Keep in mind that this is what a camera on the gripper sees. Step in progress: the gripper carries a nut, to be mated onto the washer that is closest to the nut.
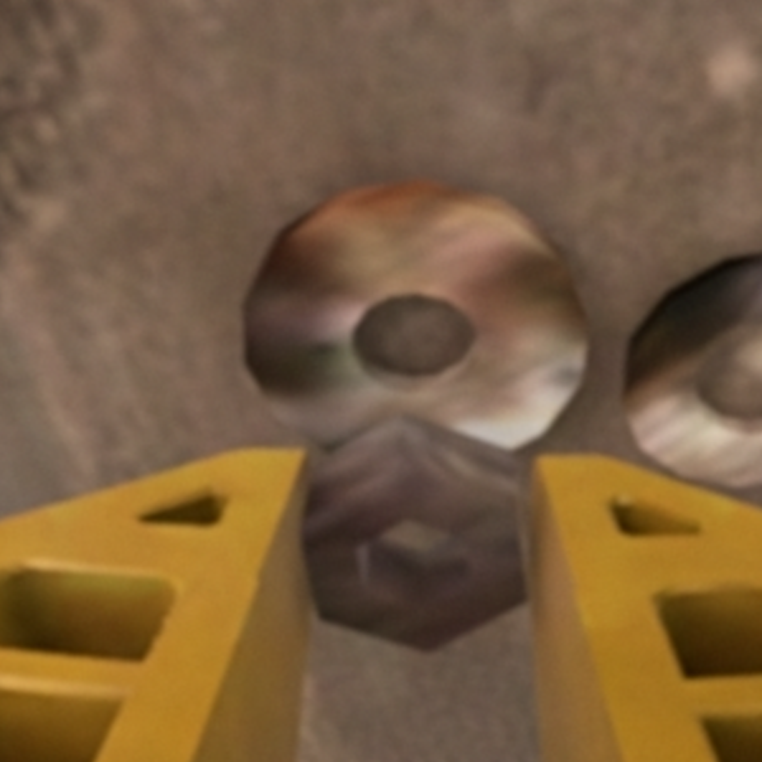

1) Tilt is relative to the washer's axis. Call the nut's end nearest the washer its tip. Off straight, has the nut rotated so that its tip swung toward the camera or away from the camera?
Away from the camera
